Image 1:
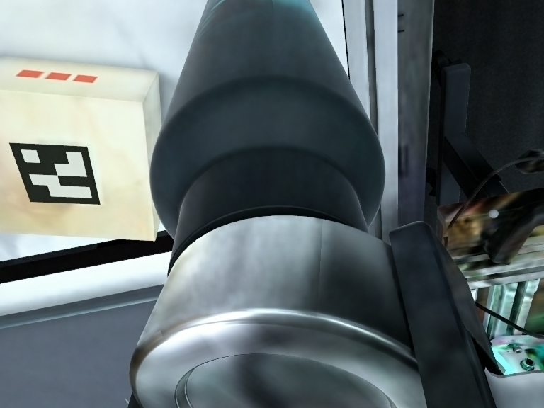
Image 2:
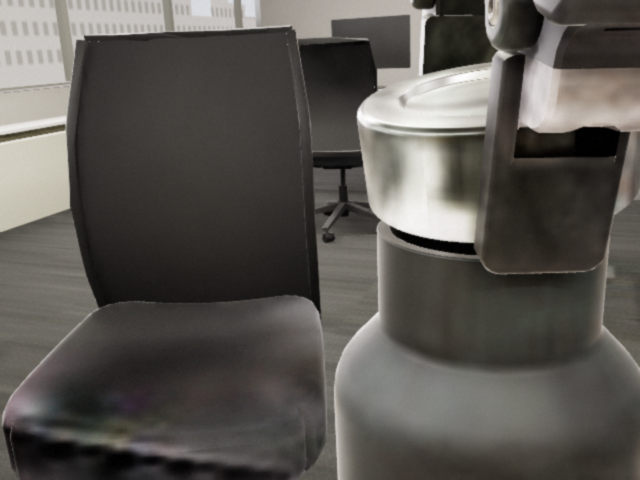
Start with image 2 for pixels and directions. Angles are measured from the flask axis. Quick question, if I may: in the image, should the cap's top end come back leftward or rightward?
It should come back 4° rightward.

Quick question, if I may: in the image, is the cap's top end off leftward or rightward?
It is off 4° leftward.

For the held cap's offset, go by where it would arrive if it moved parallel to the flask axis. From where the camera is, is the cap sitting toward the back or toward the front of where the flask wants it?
back

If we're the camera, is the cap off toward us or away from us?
away from us

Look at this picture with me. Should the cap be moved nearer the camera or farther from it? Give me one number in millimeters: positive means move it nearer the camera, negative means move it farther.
+4 mm

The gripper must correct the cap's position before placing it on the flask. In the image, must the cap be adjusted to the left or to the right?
To the left

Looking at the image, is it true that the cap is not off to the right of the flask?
No

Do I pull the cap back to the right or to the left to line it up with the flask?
left

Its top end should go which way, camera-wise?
Away from the camera.

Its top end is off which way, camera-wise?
Toward the camera.

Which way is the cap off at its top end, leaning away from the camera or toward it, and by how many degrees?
Toward the camera, 10°
